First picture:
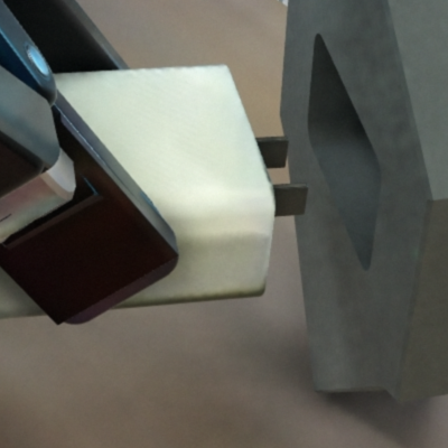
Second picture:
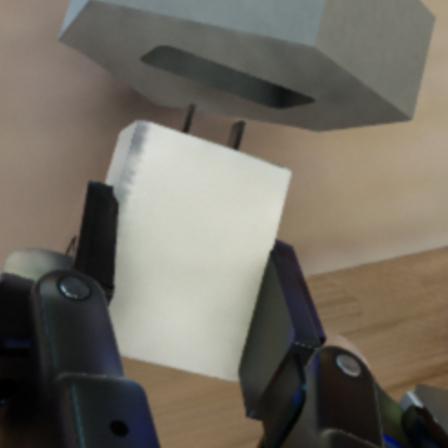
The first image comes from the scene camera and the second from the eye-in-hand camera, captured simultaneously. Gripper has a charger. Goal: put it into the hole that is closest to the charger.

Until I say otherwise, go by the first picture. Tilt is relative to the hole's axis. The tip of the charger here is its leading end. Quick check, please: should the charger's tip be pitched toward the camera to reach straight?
Yes

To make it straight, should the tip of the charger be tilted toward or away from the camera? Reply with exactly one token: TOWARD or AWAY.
TOWARD

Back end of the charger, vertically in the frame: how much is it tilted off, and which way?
2.8°, up

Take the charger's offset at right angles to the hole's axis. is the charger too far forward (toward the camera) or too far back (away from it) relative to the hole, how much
too far back, 1.8 mm

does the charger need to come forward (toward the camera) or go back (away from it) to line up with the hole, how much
forward, 1.8 mm

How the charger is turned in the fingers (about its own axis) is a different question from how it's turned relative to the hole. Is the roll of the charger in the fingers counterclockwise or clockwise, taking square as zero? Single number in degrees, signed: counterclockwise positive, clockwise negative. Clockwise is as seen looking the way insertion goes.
-0.6

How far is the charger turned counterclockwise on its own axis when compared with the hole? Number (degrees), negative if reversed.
2.3

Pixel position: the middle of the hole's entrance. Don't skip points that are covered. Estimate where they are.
[341, 149]

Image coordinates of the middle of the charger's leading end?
[296, 174]

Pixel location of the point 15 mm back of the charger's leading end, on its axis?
[208, 181]

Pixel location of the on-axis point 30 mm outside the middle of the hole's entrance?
[164, 171]

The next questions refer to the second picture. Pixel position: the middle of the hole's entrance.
[225, 79]

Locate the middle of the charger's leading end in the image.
[214, 114]

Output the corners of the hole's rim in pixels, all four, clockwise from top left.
[135, 60], [163, 42], [321, 101], [276, 110]

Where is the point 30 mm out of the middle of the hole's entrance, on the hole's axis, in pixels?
[191, 204]

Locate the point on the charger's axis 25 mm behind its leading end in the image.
[187, 216]

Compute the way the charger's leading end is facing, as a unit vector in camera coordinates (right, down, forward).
[0.25, -0.94, 0.23]

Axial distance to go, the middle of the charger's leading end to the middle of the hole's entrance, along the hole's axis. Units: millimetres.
7.8 mm

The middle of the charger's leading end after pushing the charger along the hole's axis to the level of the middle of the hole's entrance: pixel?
[223, 82]

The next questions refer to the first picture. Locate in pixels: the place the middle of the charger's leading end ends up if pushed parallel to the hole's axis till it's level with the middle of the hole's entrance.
[340, 169]

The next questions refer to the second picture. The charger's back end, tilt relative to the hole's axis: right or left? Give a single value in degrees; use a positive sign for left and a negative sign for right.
-0.4
